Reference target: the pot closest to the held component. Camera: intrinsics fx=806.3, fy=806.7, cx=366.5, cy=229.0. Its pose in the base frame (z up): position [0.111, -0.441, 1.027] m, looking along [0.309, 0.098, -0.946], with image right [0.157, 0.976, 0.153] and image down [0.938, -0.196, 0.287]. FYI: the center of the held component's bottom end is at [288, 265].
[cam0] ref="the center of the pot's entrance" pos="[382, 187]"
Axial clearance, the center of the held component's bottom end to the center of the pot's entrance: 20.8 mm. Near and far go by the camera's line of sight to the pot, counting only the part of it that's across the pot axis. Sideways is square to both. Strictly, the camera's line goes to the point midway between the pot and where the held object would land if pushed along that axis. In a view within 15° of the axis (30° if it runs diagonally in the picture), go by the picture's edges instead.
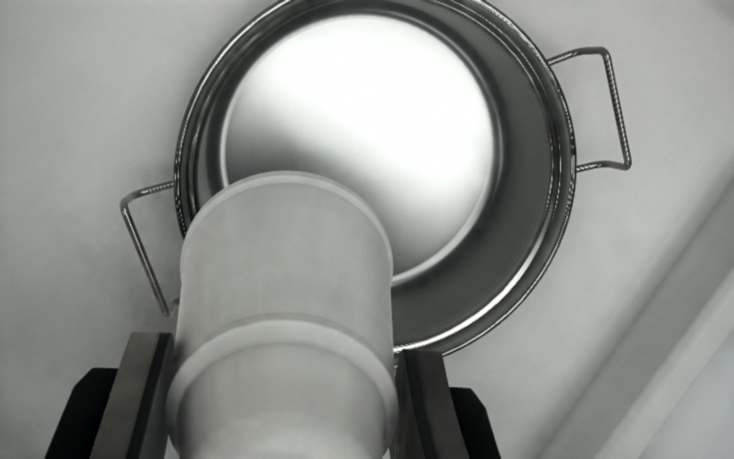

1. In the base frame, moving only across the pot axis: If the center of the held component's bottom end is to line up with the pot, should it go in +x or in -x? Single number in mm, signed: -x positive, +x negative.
7.7
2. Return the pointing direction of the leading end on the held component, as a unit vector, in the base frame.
[-0.16, 0.11, -0.98]
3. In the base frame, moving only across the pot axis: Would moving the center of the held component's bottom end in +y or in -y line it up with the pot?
+y
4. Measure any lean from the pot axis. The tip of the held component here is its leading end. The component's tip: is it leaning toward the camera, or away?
toward
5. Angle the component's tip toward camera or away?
away
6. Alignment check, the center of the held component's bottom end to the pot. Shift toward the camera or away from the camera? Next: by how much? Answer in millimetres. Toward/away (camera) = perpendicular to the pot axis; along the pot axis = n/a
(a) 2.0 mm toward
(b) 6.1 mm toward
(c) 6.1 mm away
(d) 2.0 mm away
a
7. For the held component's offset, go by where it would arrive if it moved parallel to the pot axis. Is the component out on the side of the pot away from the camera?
Yes
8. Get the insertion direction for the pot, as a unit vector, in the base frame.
[0.00, 0.00, -1.00]
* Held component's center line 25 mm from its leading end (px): [286, 330]
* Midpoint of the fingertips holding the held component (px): [284, 374]
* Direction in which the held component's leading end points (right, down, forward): [-0.07, -0.46, 0.89]
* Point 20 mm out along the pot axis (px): [398, 208]
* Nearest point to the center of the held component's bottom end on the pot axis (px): [399, 209]
